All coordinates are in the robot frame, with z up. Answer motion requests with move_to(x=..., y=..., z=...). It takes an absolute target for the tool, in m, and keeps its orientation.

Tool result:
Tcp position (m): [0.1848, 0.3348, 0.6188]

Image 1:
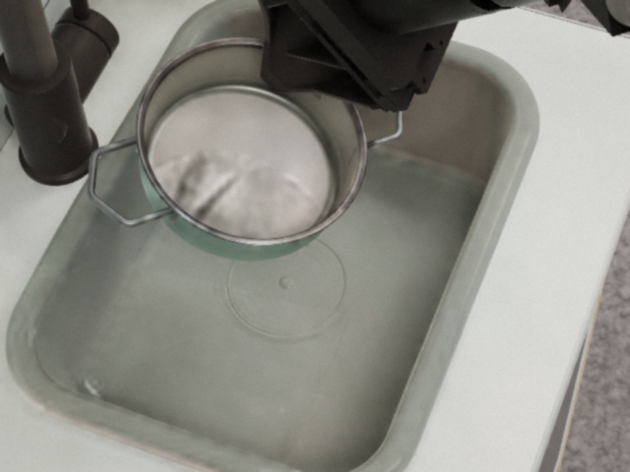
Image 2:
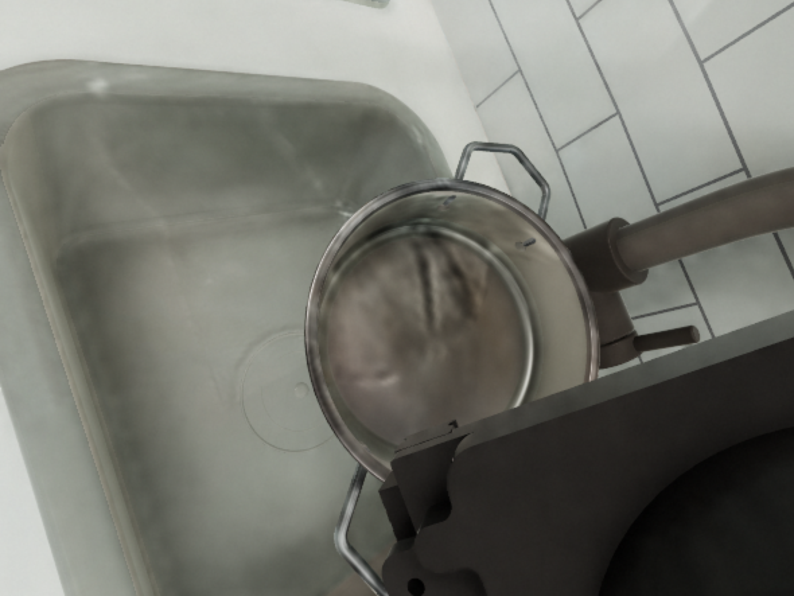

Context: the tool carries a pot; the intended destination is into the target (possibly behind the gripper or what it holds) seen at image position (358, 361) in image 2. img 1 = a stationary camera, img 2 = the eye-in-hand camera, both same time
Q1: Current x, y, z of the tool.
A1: [0.1848, 0.3348, 0.6188]
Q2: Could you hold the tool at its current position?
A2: move_to(x=0.1848, y=0.3348, z=0.6188)
